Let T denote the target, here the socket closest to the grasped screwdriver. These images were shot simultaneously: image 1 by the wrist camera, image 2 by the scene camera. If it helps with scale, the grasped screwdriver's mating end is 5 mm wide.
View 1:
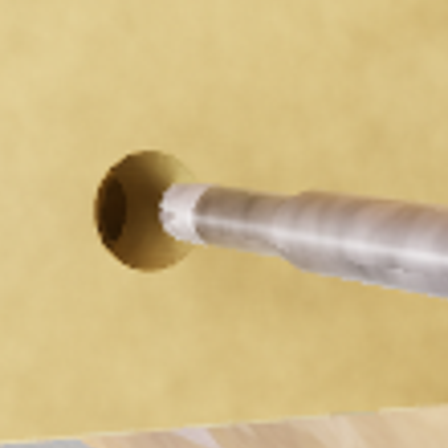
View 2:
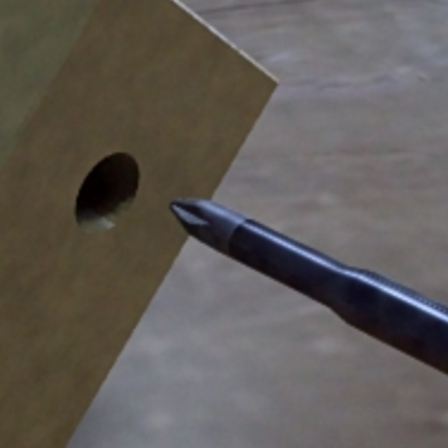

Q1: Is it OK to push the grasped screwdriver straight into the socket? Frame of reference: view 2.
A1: Not yet. Swing the grasped screwdriver's back end 3 degrees down in the image and 3 degrees away from the camera, pivoting on its leading end. Move the grasped screwdriver 3 mm down in the image. Then push it straight in.
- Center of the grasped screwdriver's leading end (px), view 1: [166, 207]
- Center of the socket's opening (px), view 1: [150, 211]
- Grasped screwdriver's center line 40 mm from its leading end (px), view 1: [394, 243]
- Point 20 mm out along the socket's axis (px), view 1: [257, 214]
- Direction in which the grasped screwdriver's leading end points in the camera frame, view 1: [-0.53, -0.08, 0.85]
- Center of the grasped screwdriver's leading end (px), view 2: [173, 204]
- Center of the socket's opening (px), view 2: [107, 193]
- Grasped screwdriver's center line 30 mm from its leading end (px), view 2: [377, 306]
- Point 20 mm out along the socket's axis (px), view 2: [230, 265]
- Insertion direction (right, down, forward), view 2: [-0.66, -0.41, 0.62]
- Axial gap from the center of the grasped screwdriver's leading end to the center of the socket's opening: 9 mm
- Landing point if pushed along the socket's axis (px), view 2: [121, 174]
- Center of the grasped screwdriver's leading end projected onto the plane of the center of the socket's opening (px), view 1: [121, 206]
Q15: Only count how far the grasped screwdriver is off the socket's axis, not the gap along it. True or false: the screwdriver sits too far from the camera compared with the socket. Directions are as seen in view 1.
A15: False
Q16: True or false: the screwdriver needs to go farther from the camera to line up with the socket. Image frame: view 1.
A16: True
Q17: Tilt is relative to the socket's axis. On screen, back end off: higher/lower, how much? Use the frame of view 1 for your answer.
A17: Lower, 3°
